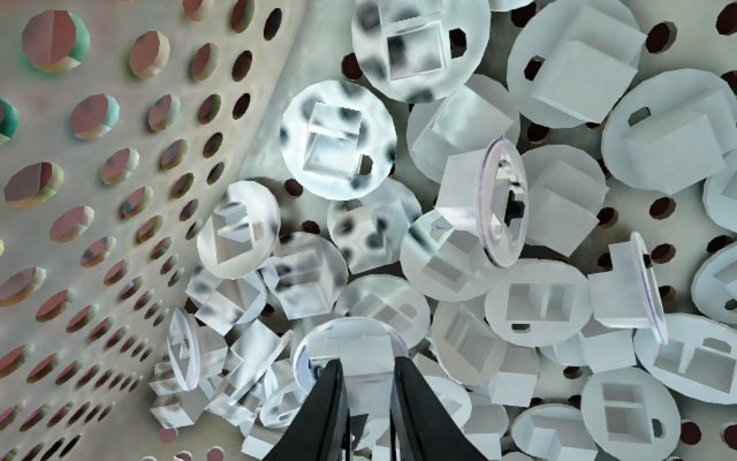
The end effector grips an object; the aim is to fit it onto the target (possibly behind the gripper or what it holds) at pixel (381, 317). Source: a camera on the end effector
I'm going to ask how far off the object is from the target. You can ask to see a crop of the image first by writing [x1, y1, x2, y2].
[250, 211, 500, 461]
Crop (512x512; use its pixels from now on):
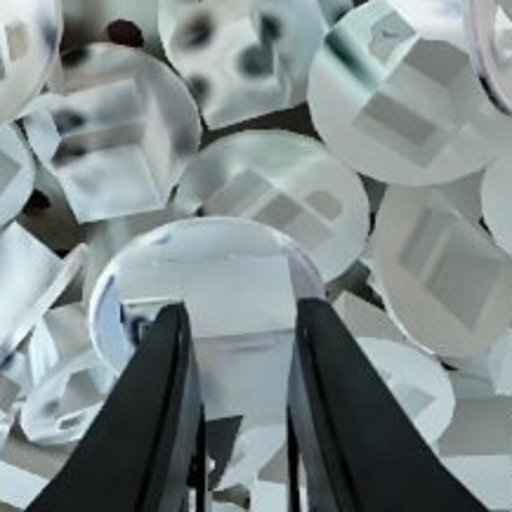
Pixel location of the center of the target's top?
(270, 218)
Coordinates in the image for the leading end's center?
(208, 304)
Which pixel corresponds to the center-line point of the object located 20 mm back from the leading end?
(217, 427)
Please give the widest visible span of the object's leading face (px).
232 px
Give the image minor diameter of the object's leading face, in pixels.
178 px
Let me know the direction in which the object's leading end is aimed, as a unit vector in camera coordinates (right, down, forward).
[-0.10, -0.39, 0.91]
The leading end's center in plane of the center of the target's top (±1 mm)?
No
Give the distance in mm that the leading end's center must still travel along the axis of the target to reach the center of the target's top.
21.2 mm
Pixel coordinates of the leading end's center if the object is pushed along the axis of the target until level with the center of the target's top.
(227, 212)
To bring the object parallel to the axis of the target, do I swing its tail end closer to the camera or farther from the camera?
Farther
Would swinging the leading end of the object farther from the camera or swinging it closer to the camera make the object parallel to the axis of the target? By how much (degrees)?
Closer, 3 deg
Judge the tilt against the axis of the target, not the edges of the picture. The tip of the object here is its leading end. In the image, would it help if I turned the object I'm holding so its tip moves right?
Yes
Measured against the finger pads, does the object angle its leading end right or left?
Left
